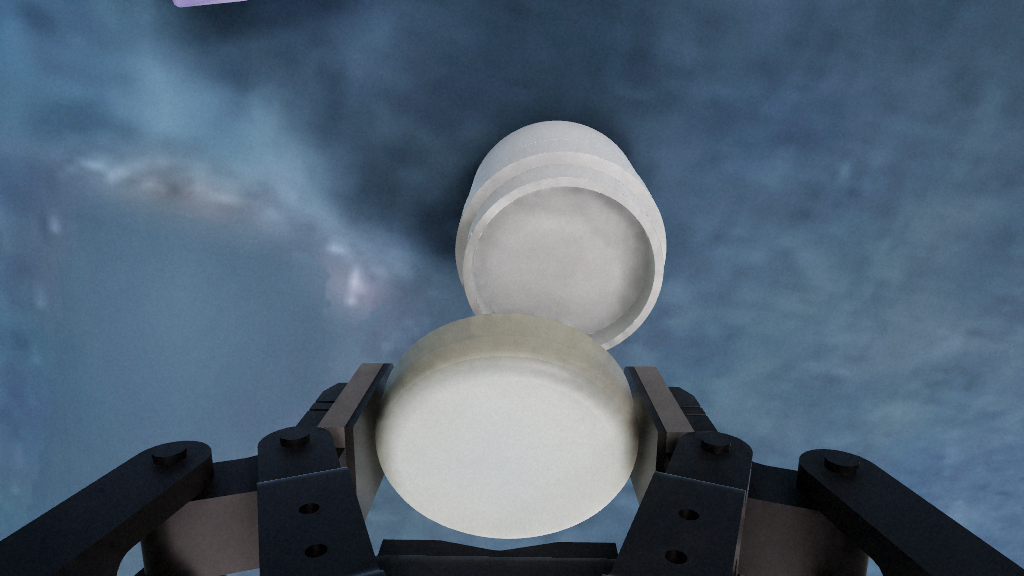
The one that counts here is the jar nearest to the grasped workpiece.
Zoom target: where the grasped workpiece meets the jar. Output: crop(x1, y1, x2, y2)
crop(190, 6, 760, 576)
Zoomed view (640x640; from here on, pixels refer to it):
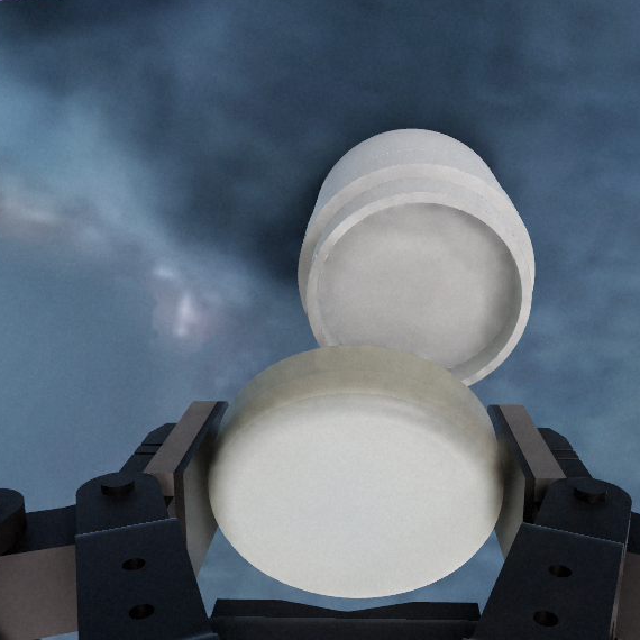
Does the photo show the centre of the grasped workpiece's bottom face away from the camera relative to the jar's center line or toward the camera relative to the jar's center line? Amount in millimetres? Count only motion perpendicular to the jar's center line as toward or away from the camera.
Away, 28.2 mm
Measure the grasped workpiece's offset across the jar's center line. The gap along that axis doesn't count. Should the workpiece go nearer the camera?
Yes
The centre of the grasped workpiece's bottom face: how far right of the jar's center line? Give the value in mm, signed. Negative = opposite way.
-12.8
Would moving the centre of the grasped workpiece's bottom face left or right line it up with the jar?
Right
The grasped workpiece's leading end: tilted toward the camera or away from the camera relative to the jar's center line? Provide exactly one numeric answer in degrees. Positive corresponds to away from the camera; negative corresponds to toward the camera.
-6
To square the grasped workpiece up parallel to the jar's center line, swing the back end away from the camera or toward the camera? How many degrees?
Toward, 6°
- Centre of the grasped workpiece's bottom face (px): [356, 458]
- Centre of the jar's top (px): [418, 302]
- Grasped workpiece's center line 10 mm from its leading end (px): [355, 496]
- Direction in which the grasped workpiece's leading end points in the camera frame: [0.01, -0.53, 0.85]
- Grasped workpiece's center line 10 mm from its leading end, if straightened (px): [355, 491]
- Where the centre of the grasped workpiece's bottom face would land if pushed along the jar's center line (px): [358, 423]
